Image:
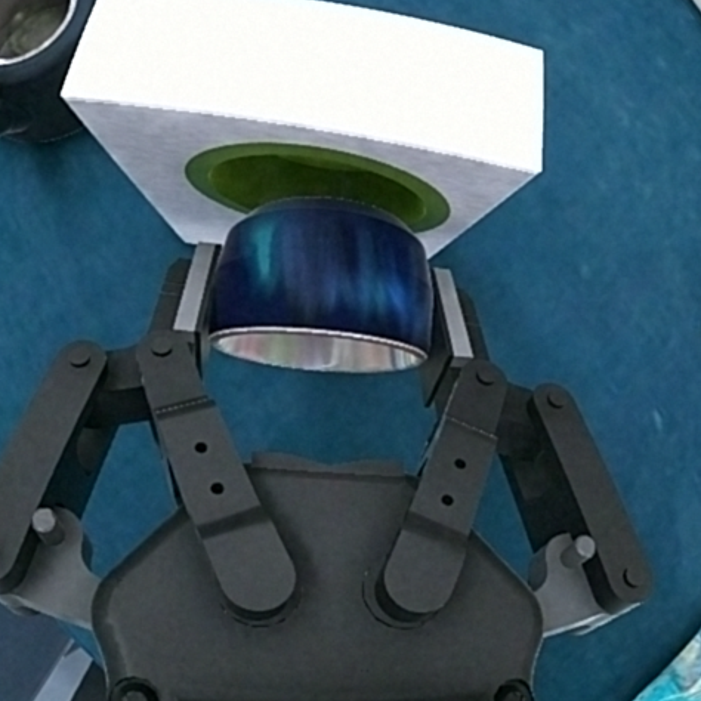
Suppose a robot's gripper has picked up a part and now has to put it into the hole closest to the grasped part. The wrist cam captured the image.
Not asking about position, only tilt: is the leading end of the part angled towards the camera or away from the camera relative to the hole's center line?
away

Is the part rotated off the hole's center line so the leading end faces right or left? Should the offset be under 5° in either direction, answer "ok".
ok

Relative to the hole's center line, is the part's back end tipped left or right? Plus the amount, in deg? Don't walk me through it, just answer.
right, 4°

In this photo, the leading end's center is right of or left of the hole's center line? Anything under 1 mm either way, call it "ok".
right

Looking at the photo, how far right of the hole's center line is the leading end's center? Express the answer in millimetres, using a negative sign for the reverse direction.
5.0

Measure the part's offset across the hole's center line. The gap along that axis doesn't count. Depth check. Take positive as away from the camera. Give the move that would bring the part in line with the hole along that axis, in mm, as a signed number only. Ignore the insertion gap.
-3.1

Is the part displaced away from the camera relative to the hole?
Yes
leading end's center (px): [327, 232]
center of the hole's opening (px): [316, 198]
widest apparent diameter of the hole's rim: 220 px
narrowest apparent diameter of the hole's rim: 68 px
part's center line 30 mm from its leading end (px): [318, 331]
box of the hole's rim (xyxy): [208, 154, 426, 230]
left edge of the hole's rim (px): [209, 182]
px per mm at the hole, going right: 3.4
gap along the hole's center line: 8.8 mm
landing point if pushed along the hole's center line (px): [332, 204]
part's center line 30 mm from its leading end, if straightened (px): [311, 332]
